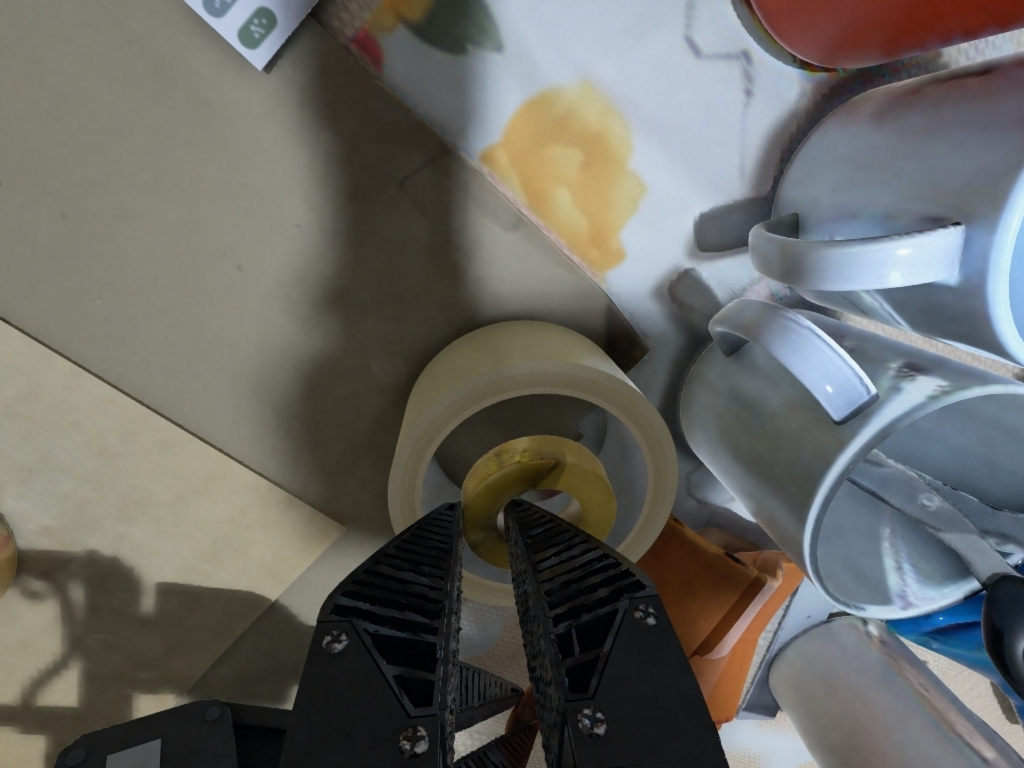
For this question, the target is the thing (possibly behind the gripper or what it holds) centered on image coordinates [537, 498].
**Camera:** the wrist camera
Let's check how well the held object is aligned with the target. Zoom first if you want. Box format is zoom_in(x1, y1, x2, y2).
zoom_in(290, 150, 740, 600)
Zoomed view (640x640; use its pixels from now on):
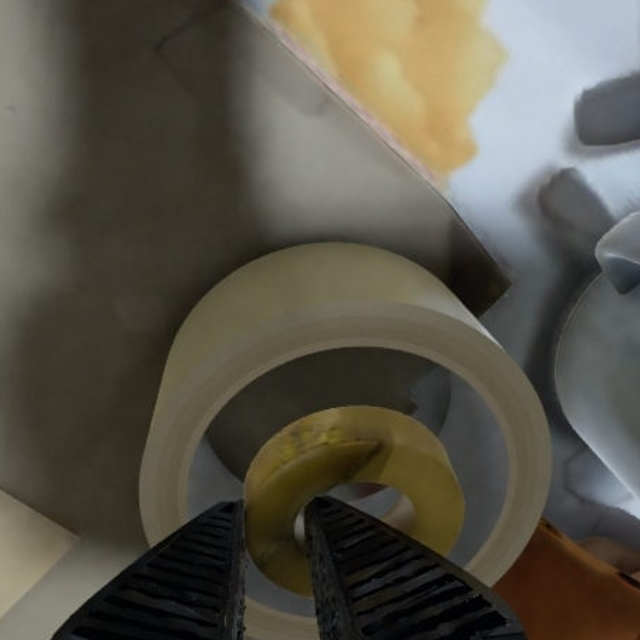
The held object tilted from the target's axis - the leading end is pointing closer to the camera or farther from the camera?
closer
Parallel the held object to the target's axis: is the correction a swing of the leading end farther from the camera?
yes
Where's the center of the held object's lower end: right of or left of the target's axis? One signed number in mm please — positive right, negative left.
-0.4
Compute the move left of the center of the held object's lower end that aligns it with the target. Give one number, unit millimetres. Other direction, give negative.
-0.4
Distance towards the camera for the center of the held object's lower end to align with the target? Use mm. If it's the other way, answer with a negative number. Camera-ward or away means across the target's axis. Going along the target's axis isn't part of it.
-4.9
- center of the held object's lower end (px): (347, 488)
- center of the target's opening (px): (351, 495)
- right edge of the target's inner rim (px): (508, 455)
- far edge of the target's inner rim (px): (380, 613)
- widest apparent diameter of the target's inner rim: 326 px
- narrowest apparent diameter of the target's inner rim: 268 px
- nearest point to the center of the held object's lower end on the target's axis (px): (353, 505)
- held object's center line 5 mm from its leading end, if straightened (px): (351, 501)
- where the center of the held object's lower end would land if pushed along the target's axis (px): (345, 478)
